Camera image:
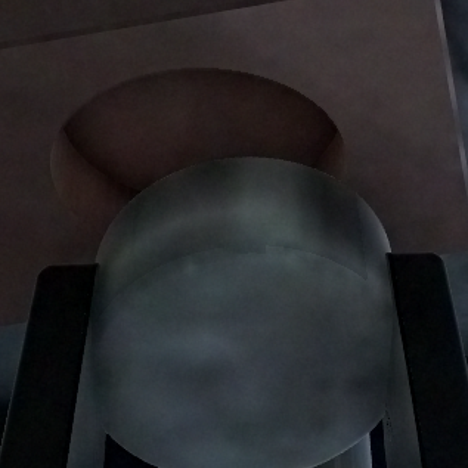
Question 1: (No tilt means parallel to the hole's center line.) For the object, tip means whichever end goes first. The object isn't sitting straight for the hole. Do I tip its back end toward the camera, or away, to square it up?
Away
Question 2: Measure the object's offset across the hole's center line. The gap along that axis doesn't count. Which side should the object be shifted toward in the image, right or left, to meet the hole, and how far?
Left, 5.7 mm
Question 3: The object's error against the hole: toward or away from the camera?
Away
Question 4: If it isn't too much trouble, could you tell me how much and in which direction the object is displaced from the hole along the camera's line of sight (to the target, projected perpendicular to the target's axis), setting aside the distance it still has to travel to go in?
5.7 mm away from the camera
